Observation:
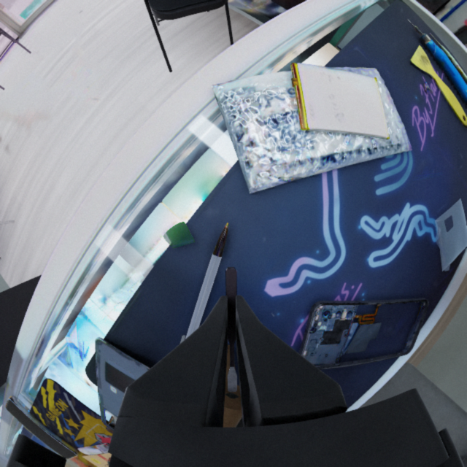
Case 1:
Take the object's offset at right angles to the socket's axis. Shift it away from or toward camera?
Toward
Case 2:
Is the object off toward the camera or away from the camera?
away from the camera
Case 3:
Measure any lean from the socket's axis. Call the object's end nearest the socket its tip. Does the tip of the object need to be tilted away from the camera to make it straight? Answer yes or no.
no
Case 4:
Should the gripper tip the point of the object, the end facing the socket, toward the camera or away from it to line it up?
Toward the camera
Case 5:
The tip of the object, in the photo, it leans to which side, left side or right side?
right
